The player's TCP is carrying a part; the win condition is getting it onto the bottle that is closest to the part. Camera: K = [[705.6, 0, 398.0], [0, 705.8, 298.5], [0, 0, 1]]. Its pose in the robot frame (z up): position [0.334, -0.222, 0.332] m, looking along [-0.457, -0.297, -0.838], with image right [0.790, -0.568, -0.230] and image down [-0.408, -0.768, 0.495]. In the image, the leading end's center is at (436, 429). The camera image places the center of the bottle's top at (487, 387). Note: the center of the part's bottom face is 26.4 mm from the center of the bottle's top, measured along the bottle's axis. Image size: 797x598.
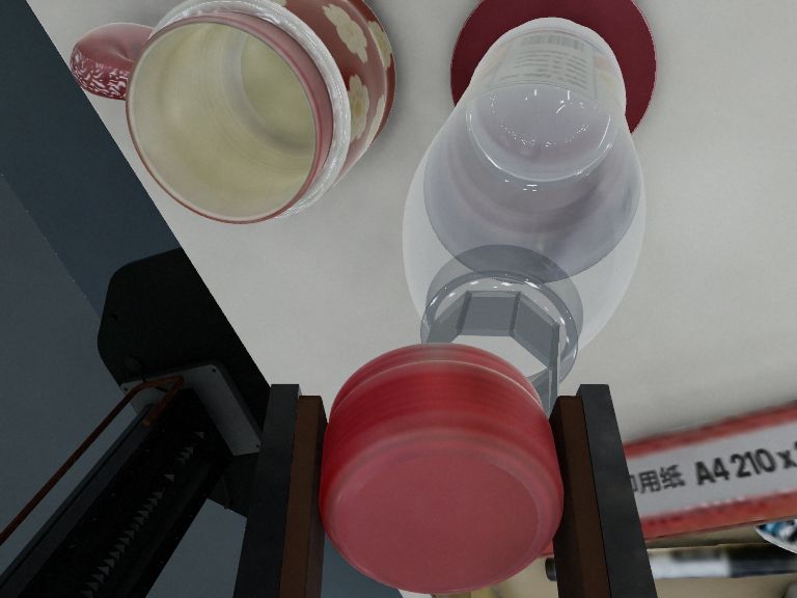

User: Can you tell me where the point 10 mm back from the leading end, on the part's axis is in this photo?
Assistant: (439, 478)

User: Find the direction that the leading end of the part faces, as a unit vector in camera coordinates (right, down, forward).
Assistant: [0.01, -0.51, 0.86]

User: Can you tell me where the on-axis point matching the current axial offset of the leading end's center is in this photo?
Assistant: (466, 489)

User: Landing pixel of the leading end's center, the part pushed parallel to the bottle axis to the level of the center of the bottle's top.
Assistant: (463, 333)

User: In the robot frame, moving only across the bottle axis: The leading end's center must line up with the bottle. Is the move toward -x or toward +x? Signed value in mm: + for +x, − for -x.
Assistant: -2.4

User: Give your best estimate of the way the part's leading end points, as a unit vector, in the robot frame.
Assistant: [-0.18, 0.13, -0.98]

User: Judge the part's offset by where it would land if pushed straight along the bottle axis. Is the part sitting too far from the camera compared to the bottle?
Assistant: No

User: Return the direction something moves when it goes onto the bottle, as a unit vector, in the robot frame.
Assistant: [0.00, 0.00, -1.00]

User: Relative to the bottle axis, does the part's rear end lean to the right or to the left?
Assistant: right
